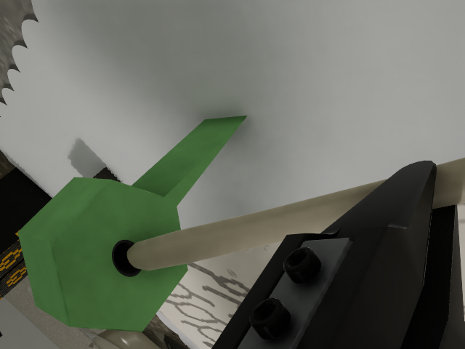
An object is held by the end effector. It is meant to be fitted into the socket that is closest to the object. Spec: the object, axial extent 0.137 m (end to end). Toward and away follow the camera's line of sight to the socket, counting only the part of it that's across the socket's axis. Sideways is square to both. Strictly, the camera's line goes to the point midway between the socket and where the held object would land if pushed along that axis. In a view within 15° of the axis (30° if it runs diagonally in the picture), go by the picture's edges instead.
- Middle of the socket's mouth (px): (128, 258)
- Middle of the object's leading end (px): (134, 258)
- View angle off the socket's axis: 33 deg
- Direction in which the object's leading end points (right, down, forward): [-0.73, 0.26, 0.63]
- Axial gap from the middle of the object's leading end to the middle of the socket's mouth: 3.9 mm
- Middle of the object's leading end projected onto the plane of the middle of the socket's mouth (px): (128, 257)

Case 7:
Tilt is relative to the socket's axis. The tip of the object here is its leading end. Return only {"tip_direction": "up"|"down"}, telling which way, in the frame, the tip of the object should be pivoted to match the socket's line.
{"tip_direction": "up"}
